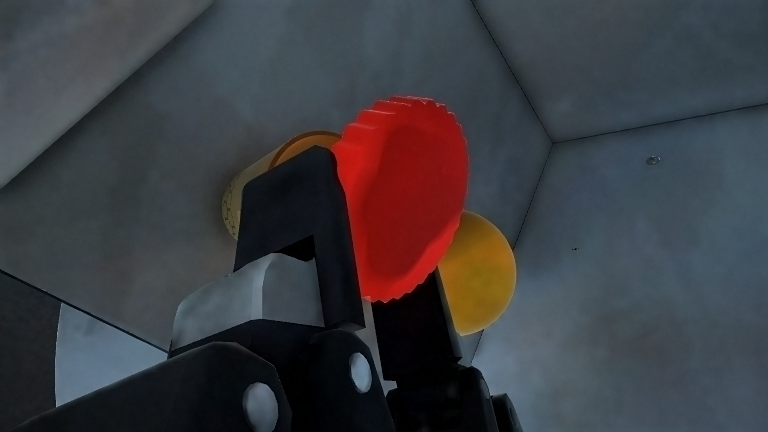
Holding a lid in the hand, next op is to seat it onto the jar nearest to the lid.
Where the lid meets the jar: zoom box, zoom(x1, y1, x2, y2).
zoom(120, 20, 530, 430)
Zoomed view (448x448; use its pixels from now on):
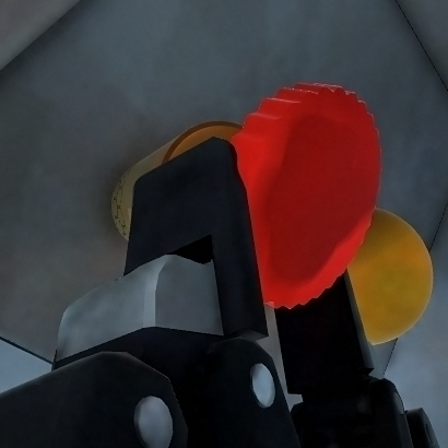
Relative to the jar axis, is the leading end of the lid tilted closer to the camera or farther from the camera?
Closer
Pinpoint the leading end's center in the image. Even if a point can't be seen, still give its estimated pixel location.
(296, 195)
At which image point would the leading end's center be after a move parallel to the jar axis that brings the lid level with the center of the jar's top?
(223, 203)
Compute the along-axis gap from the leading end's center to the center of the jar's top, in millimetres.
32 mm
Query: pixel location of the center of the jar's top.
(230, 196)
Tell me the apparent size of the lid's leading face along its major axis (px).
220 px
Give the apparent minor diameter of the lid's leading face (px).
138 px
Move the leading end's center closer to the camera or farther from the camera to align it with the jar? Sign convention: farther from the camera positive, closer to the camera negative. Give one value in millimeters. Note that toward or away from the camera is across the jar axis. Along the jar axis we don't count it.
+3
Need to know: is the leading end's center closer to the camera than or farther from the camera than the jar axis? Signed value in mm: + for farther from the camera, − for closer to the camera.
-3
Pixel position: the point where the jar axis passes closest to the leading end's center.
(303, 187)
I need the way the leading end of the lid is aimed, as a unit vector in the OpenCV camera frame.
[-0.74, -0.27, 0.62]
